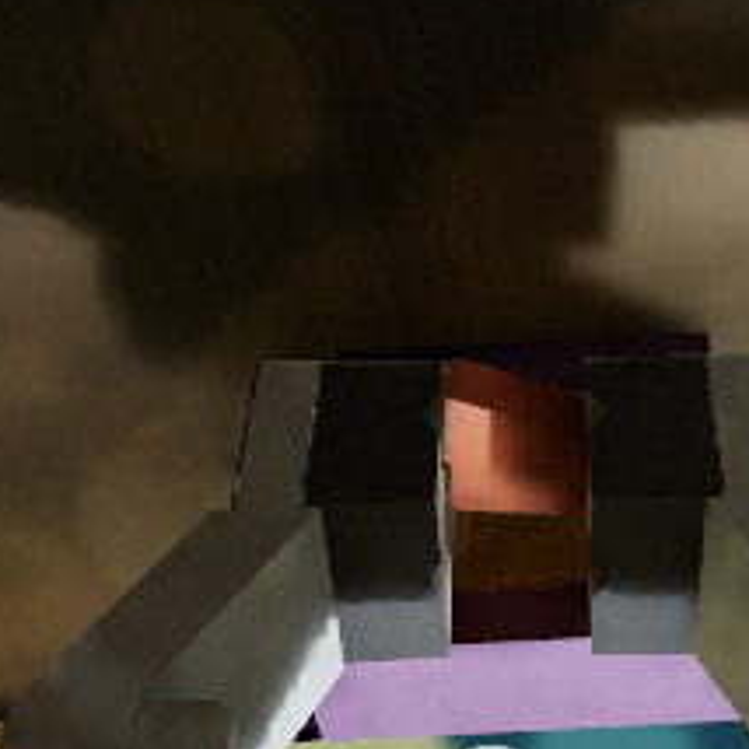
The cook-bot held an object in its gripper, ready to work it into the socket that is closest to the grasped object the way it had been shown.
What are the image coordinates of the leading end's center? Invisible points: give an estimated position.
(521, 492)

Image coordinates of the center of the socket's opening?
(545, 524)

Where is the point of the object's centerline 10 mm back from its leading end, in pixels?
(510, 412)

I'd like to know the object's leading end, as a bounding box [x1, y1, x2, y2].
[447, 463, 595, 522]

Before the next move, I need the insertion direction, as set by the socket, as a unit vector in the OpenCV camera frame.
[0.05, 0.75, 0.66]

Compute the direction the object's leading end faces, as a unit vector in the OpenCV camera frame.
[0.06, 0.75, 0.65]

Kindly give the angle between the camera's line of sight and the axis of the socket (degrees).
39°

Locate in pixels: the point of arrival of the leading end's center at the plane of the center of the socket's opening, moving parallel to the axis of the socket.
(523, 509)

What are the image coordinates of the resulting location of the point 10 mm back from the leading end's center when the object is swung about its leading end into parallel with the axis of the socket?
(512, 413)

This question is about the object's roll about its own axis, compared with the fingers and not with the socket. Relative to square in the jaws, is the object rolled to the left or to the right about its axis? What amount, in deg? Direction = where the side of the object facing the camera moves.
left, 8°

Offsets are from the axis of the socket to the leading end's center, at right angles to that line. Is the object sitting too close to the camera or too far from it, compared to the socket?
Too far

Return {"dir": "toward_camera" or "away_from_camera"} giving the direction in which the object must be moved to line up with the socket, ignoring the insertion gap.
{"dir": "toward_camera"}

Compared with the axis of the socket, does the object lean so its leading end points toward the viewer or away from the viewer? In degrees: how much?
toward, 1°

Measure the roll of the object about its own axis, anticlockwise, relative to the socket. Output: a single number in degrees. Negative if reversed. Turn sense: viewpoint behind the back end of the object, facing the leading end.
-7

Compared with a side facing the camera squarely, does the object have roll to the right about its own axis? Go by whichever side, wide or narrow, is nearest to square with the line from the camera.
no

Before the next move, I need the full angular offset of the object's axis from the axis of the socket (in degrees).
1°
